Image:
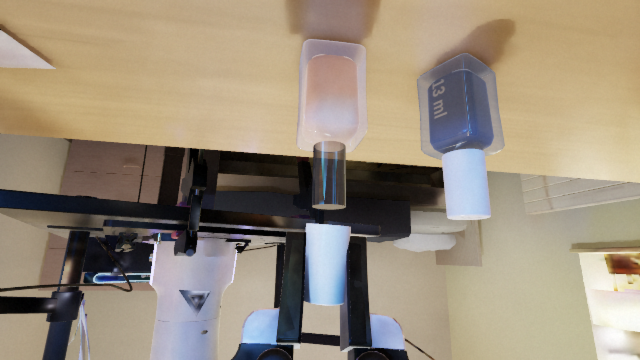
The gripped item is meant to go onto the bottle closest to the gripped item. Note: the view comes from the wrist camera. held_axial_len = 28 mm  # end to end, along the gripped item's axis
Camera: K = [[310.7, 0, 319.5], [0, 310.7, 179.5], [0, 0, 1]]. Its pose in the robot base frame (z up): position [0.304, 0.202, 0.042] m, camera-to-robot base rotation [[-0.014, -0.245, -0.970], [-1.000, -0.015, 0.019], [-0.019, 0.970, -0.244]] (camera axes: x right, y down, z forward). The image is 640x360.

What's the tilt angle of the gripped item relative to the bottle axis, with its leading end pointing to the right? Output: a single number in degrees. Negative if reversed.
3.4
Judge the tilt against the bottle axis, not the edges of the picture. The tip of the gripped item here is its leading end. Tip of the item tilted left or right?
Right
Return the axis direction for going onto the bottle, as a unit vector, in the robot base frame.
[0.00, 0.00, -1.00]
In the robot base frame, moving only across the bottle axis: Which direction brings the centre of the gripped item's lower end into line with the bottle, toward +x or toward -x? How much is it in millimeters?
Unclear from this view: probably between 9.0 mm -x and 2.0 mm +x. I'd look again from closer, or from another side.
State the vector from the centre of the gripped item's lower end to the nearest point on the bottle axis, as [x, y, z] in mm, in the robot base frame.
[-0.5, -0.1, 0.0]
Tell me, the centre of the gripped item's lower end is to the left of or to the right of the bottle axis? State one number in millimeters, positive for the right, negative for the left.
-0.1
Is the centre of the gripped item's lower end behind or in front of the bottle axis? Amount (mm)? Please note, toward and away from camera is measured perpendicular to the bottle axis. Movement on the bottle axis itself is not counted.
Hard to tell from this view: somewhere between 8.0 mm in front and 3.0 mm behind. I'd look again from closer, or from another side.
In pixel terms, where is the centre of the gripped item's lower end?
x=328, y=225
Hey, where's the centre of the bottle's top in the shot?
x=328, y=207
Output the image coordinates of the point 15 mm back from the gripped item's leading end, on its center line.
x=325, y=265
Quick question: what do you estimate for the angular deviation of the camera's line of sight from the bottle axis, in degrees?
80.8°
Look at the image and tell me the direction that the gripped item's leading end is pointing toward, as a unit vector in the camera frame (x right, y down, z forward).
[0.08, -0.98, 0.17]
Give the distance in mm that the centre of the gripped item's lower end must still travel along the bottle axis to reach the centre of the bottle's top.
7.1 mm
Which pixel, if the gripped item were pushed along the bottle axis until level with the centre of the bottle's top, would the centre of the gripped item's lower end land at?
x=328, y=206
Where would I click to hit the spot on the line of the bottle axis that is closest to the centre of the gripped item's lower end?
x=328, y=225
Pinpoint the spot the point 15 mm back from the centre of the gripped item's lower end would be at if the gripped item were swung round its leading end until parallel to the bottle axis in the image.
x=328, y=265
